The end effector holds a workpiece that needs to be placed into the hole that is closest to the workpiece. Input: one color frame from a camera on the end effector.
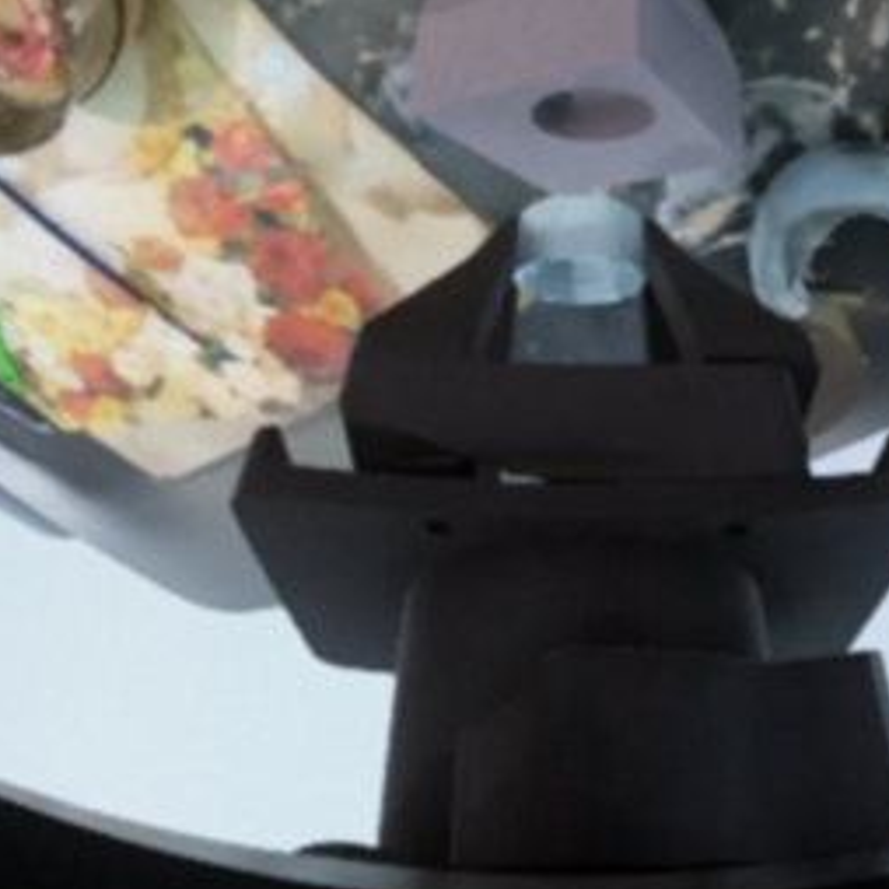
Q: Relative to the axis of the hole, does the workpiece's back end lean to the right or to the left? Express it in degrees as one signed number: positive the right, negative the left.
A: 0

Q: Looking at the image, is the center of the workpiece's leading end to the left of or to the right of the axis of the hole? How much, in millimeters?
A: 2.9 mm left

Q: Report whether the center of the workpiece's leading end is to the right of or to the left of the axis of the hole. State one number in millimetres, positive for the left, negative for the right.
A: 2.9

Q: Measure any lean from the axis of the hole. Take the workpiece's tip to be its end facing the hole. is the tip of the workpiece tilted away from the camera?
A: yes

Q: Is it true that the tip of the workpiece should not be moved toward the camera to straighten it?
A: No

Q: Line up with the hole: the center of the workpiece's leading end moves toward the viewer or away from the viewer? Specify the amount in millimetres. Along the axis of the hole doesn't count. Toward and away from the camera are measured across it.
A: Can't tell exactly from this view: somewhere between 3.0 mm away and 13.0 mm away. A closer look or another angle would help.
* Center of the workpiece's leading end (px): [580, 220]
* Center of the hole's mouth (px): [593, 116]
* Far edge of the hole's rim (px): [592, 141]
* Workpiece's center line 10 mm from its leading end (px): [580, 258]
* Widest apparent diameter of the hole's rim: 126 px
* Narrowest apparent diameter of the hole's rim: 53 px
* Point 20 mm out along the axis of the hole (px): [592, 187]
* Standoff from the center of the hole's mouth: 30.8 mm
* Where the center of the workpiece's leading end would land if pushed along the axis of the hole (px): [582, 107]
